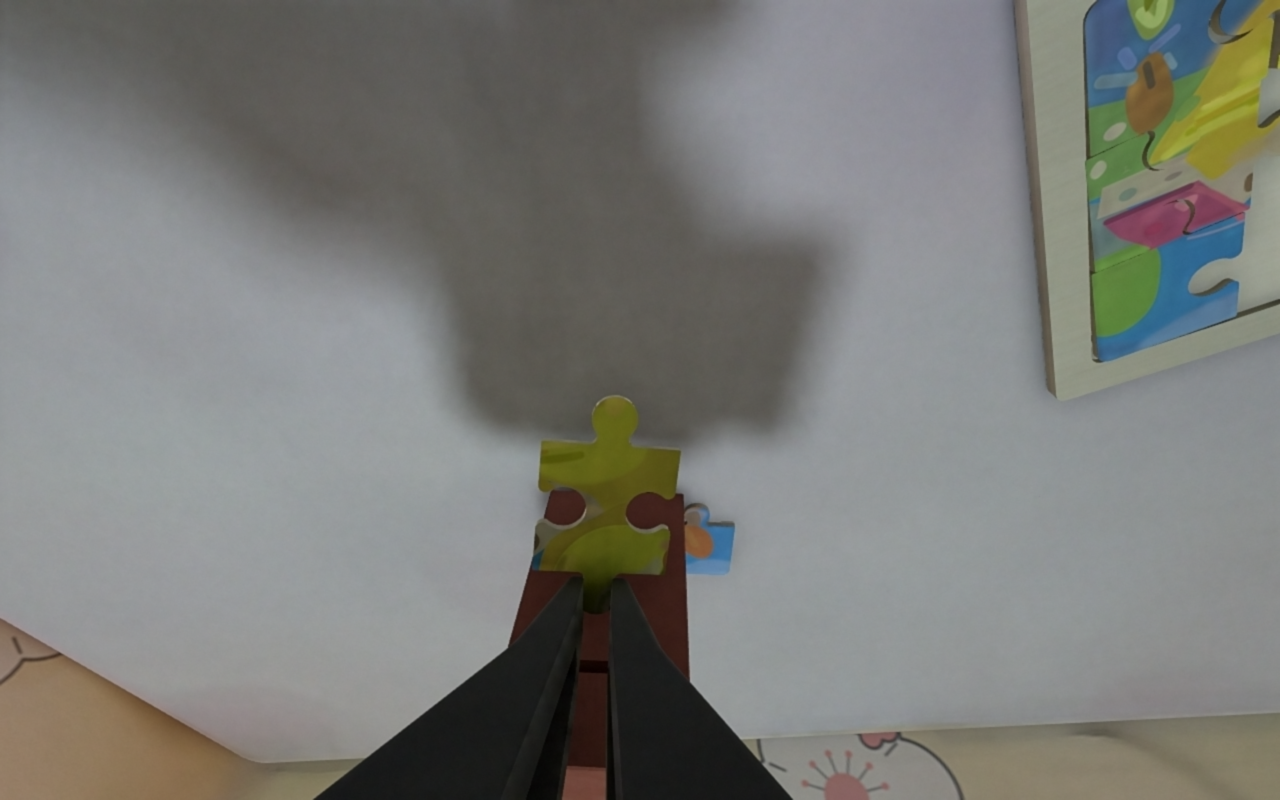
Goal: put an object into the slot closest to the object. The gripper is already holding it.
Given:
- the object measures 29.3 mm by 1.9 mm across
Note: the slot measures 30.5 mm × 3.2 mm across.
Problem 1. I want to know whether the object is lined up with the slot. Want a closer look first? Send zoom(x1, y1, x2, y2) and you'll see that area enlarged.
zoom(360, 270, 870, 780)
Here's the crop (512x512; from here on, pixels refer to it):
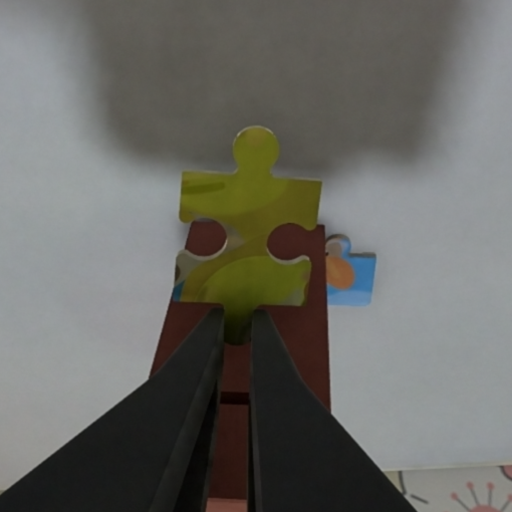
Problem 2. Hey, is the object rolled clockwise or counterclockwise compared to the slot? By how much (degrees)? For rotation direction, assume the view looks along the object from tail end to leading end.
8° counterclockwise
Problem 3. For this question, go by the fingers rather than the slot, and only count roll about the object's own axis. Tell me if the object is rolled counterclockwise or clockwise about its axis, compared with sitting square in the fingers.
counterclockwise
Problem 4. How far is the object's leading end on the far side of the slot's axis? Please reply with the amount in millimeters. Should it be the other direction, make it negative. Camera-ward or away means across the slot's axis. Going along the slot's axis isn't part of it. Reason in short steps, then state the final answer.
Leading end at (236, 343), slot at (241, 398)
Gap along the axis ≈ 27.9 mm
Pushed straight in, it lands at (243, 405)
Its miss has a component of 6.9 px closer to the camera
Scale that way ≈ 3.92 px/mm
Offset = 6.9 / 3.92 = 1.8 mm
Answer: -1.8
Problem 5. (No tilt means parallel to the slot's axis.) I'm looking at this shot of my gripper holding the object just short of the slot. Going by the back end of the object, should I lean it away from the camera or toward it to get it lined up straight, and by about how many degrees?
Toward the camera, 22°
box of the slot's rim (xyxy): [182, 389, 300, 407]
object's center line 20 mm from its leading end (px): (244, 261)
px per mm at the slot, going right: 3.9
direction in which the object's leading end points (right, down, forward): [-0.11, 0.98, 0.19]
